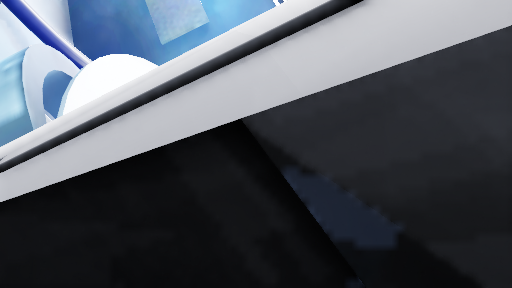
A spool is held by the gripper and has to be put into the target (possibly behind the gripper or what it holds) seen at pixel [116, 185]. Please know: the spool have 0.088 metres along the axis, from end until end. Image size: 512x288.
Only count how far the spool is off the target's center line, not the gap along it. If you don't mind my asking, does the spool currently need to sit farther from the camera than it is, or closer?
farther
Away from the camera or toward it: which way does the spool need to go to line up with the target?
away
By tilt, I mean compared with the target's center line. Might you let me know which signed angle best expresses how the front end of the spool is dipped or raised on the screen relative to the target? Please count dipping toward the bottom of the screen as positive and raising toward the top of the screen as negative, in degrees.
-3°
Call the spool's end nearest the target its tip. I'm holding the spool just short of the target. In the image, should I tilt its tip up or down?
Down
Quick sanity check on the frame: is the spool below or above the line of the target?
Below
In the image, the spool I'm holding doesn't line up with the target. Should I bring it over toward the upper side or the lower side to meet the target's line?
upper
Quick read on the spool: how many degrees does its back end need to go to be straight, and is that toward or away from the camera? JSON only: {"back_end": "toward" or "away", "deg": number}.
{"back_end": "away", "deg": 24}
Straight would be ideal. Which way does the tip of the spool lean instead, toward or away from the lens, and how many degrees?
Away from the lens, 24°
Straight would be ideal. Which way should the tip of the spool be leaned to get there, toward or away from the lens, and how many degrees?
Toward the lens, 24°
